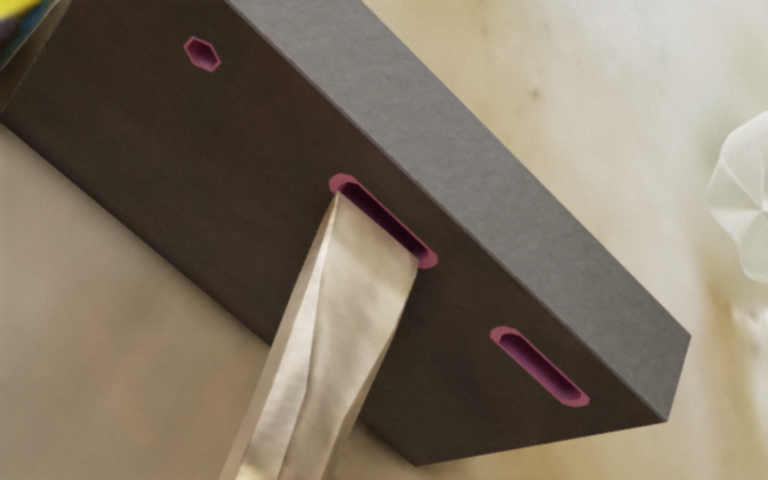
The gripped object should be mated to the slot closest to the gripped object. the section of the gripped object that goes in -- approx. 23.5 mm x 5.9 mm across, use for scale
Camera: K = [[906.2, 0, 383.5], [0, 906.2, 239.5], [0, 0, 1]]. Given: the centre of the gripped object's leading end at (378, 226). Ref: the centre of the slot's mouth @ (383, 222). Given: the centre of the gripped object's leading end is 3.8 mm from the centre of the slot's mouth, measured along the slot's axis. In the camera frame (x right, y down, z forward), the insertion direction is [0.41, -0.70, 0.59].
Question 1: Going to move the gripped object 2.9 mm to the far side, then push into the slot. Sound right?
Not yet. Swing the gripped object's tail end 6.2° left and 11.4° to the far side, pivoting on its leading end. Then make that move, and push it straight in.
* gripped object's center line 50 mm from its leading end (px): (304, 410)
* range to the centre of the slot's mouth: 19.6 cm
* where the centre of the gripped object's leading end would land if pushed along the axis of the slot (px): (385, 214)
